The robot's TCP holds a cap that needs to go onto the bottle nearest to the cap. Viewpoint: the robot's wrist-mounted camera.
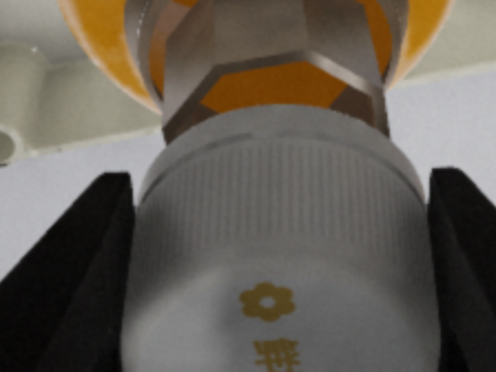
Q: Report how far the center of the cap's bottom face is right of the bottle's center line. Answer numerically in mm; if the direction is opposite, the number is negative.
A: -0.5
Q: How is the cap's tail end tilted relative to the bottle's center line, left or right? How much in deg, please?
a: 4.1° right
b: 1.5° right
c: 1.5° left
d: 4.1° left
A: d
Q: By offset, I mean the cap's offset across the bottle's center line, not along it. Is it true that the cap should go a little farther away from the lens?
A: No
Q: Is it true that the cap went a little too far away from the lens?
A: Yes
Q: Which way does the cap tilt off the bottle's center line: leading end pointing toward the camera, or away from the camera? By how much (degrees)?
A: 2.1° toward
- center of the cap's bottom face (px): [281, 212]
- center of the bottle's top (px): [280, 145]
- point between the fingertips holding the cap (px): [281, 217]
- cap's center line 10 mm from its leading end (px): [281, 290]
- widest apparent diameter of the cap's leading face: 288 px
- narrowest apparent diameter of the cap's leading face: 208 px
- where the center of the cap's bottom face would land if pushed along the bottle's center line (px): [279, 189]
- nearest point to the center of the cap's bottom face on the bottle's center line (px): [282, 168]
